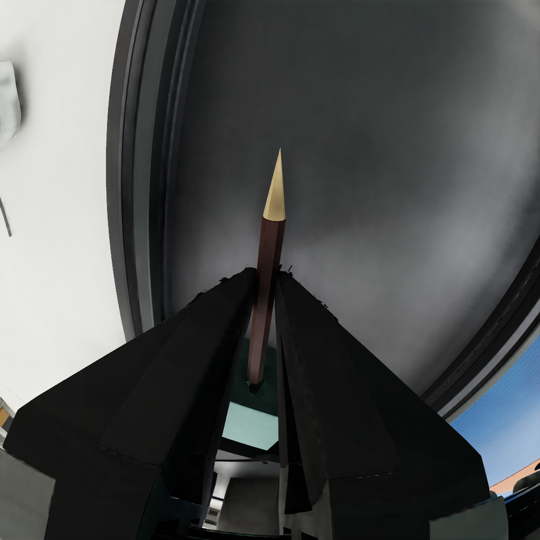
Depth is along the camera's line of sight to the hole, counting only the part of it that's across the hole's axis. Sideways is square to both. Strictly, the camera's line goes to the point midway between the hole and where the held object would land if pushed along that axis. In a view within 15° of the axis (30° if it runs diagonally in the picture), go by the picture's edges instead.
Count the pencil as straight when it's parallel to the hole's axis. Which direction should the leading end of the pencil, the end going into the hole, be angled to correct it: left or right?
left
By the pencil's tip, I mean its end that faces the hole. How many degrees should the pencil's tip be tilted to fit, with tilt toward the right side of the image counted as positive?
-12.1°
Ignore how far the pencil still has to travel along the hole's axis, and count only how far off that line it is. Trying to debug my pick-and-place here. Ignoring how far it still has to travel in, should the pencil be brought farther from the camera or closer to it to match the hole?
Closer
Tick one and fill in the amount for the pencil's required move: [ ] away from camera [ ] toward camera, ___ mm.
Toward camera, 2.1 mm
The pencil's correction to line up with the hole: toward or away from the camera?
Toward
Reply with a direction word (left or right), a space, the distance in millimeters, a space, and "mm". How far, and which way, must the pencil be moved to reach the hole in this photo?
right 3.0 mm
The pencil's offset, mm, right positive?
-3.0 mm
